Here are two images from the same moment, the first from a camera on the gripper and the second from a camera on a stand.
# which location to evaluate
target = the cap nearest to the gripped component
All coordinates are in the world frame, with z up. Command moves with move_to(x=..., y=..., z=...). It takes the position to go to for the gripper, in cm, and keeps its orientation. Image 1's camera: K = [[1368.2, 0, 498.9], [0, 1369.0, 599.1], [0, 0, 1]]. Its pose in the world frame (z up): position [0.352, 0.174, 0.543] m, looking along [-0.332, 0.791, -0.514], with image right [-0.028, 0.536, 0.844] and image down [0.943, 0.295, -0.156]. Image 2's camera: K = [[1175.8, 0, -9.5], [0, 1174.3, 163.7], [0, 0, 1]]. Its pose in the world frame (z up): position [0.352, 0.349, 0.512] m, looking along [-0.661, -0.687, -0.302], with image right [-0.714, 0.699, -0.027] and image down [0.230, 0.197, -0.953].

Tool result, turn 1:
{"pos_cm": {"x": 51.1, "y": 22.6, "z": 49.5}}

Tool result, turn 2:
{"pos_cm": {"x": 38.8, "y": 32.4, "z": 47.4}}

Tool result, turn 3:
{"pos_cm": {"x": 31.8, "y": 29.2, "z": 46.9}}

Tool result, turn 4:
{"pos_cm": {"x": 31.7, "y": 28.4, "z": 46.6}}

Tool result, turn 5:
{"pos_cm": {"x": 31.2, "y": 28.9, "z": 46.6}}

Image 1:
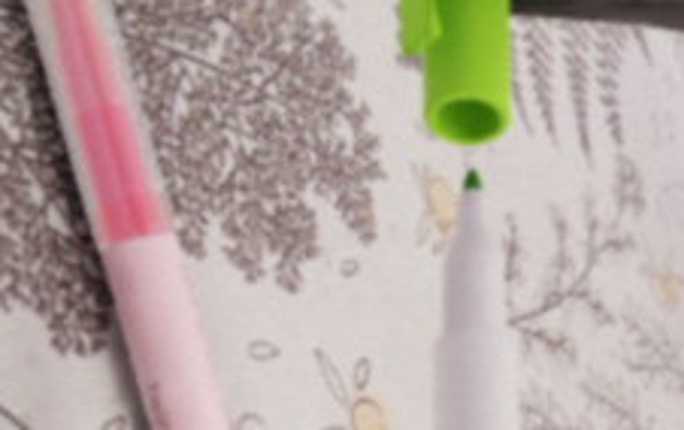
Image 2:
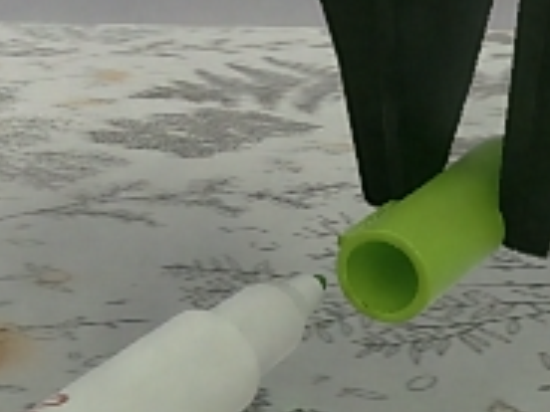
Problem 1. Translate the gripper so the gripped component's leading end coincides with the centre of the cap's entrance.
move_to(x=30.2, y=29.1, z=46.4)
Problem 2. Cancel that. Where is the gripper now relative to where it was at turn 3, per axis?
{"x": -0.6, "y": -0.3, "z": -0.3}
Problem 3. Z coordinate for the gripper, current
46.6
